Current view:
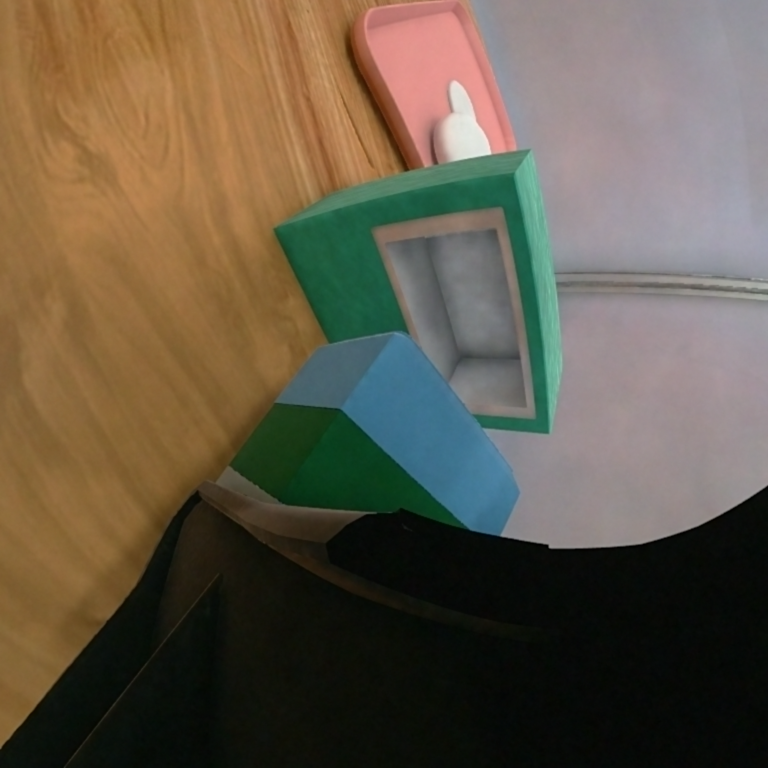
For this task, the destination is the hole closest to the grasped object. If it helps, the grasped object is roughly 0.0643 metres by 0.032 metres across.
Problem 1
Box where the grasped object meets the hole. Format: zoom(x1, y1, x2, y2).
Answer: zoom(190, 170, 650, 630)
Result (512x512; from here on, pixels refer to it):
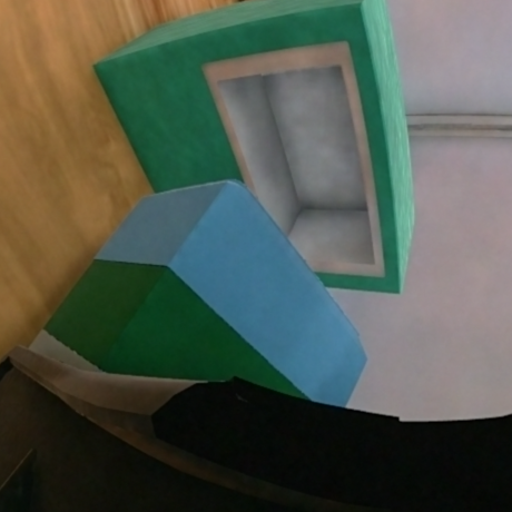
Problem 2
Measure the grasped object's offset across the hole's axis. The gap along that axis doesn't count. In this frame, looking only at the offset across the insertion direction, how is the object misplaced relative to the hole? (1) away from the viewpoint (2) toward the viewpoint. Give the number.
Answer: 1
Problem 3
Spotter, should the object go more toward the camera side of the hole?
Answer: Yes
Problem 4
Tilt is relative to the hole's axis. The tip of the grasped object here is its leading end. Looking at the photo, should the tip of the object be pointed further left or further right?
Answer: It should be pointed further left.
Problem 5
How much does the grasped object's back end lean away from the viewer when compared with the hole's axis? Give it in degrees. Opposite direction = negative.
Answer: 13.0
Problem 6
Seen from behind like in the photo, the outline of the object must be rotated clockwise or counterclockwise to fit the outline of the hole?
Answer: clockwise
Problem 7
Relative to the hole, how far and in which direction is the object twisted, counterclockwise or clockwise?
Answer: It's twisted 15.9° counterclockwise.
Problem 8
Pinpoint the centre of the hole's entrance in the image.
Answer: (304, 179)
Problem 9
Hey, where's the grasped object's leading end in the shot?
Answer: (272, 268)
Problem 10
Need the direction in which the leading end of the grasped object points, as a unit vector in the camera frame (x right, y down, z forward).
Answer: [0.51, -0.75, 0.41]
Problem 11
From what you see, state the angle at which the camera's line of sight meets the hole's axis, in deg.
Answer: 39.4
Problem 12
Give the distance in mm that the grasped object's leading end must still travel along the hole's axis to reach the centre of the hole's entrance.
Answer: 32.6 mm
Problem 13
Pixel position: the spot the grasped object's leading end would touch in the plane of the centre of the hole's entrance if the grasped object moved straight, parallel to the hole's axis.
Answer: (309, 190)
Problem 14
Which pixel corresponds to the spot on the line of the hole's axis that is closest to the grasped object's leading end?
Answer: (266, 256)
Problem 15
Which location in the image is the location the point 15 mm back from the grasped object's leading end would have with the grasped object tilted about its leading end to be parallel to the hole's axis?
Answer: (248, 315)
